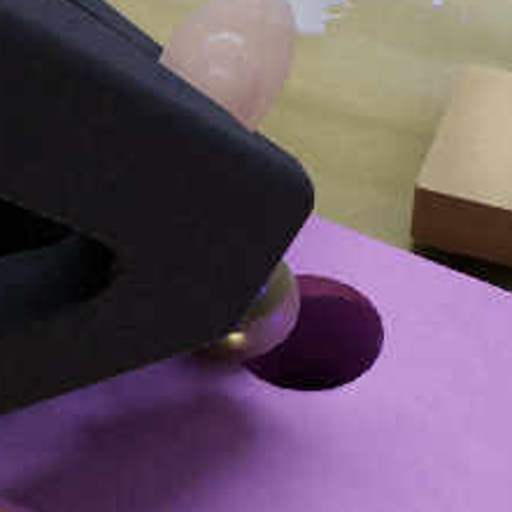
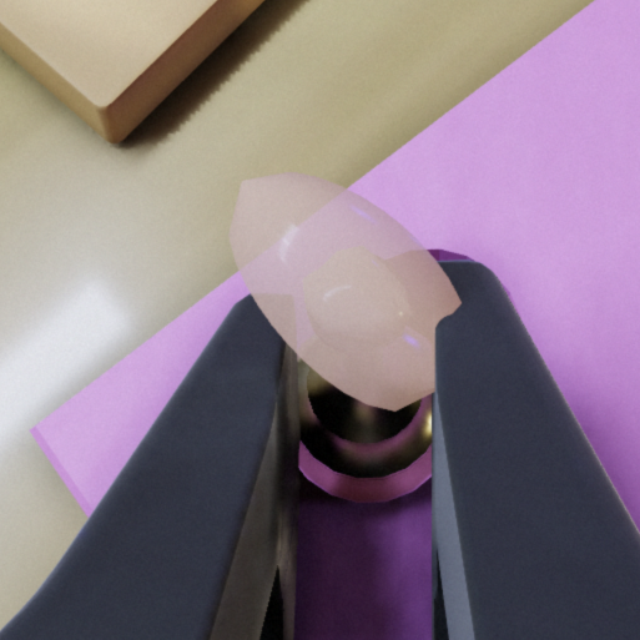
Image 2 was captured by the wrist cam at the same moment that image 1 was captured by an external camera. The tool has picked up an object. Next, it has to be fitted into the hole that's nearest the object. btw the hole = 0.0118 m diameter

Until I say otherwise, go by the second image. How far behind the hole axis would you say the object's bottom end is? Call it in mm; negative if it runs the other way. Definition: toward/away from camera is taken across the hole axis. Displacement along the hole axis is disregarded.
-5

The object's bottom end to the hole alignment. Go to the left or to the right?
Right

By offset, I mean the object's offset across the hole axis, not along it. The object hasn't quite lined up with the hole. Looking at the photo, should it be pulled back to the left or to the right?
It should be pulled back to the right.

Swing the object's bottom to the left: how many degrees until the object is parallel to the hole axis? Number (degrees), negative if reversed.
0.0

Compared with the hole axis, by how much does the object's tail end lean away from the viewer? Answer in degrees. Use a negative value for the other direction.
-1.1
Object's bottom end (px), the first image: x=224, y=309
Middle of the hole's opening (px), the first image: x=305, y=331
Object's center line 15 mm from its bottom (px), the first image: x=223, y=165
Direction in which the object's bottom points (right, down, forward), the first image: [-0.02, 0.68, 0.73]
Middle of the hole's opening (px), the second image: x=431, y=336
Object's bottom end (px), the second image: x=368, y=412
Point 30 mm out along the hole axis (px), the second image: x=432, y=152
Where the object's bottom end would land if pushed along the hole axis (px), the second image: x=368, y=413
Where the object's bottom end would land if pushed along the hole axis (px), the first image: x=224, y=311

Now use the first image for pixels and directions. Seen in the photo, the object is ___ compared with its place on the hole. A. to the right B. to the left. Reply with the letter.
B

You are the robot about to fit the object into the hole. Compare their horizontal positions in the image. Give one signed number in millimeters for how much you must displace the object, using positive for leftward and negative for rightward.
-6 mm
